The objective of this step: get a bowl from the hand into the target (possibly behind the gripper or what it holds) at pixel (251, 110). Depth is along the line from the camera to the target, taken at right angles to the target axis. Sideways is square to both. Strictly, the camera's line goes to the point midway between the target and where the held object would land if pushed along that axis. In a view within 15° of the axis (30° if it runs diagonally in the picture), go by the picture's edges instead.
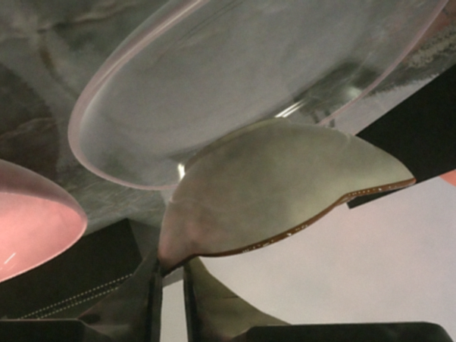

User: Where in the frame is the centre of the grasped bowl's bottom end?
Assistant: (234, 148)
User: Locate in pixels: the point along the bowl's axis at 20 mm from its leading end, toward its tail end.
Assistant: (252, 188)
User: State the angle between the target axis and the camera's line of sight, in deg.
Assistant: 67
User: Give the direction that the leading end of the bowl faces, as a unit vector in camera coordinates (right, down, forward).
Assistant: [-0.37, -0.92, 0.13]
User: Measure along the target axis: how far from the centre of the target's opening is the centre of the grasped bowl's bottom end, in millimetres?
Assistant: 9.7 mm
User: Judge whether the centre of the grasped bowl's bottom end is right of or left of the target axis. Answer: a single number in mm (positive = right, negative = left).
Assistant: -12.8
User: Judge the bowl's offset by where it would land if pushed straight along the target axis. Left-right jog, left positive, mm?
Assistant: -12.8 mm
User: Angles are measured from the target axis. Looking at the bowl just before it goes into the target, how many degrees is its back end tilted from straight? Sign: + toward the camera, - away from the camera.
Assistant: -4°
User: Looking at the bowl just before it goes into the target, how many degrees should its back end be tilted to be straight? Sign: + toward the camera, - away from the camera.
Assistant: +4°
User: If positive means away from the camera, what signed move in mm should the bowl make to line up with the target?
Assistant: -5.3 mm
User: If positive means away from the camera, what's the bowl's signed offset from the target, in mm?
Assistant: +5.3 mm
